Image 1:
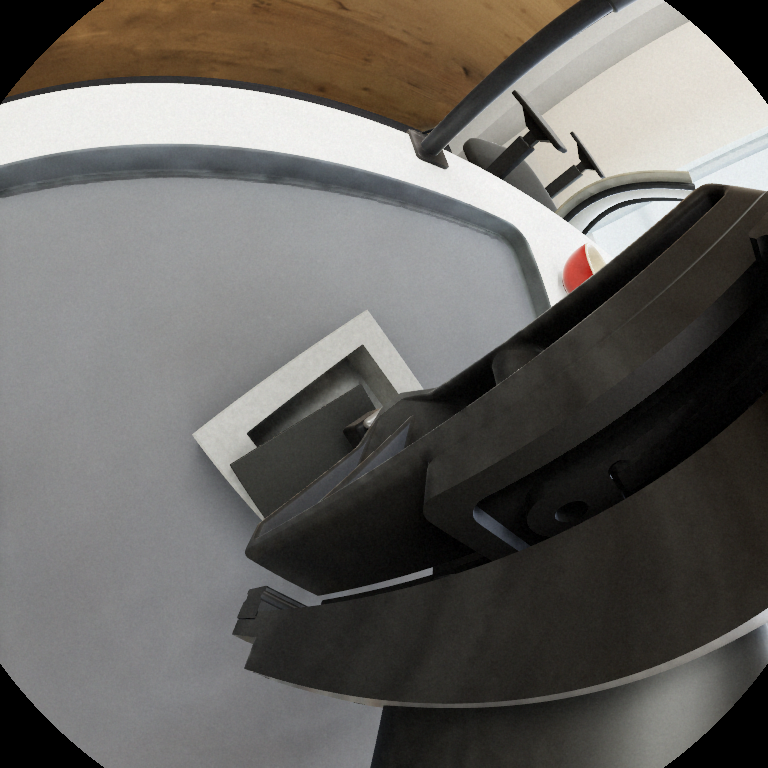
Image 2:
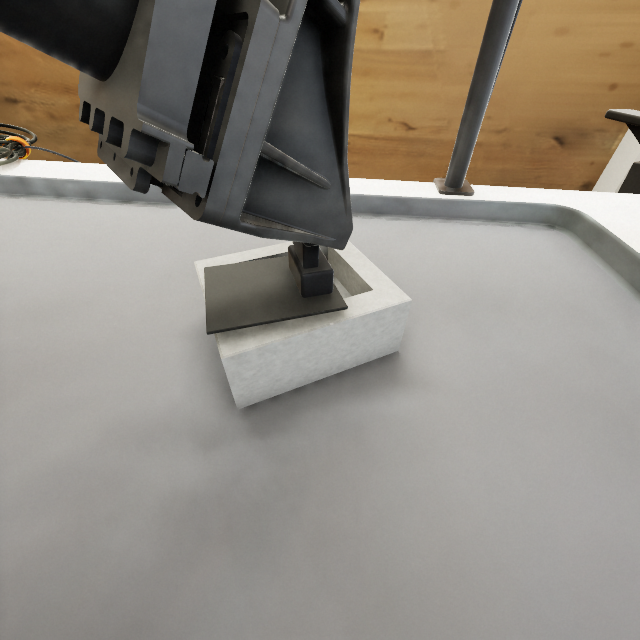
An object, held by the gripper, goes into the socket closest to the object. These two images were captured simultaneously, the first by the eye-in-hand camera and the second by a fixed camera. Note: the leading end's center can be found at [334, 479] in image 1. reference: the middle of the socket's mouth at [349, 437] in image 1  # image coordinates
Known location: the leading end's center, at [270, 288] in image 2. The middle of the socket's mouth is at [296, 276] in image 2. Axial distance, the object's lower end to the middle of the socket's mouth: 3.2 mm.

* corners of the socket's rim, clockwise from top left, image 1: [246, 433], [362, 343], [430, 437], [336, 538]
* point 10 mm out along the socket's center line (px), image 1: [358, 435]
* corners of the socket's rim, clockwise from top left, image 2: [226, 264], [328, 242], [373, 290], [252, 324]
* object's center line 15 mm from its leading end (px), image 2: [268, 265]
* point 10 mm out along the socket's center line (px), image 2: [295, 262]
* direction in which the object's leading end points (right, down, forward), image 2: [-0.02, 0.75, 0.66]
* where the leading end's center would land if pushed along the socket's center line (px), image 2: [271, 292]
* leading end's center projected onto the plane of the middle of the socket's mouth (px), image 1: [332, 478]

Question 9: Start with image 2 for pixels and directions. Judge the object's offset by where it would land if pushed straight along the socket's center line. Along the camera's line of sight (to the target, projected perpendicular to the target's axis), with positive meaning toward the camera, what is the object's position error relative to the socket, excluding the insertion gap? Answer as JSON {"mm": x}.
{"mm": 14.0}

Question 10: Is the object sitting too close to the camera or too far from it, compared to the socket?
Too close

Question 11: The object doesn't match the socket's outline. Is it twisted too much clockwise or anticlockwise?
clockwise

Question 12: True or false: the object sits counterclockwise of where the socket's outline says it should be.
False.

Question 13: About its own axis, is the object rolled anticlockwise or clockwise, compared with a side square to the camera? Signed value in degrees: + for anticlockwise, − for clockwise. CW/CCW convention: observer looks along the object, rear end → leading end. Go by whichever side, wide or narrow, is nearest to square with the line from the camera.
7

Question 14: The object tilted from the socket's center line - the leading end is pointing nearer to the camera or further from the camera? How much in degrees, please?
nearer, 1°

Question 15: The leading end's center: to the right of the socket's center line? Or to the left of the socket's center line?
left

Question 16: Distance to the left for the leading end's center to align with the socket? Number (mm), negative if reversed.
-15.7
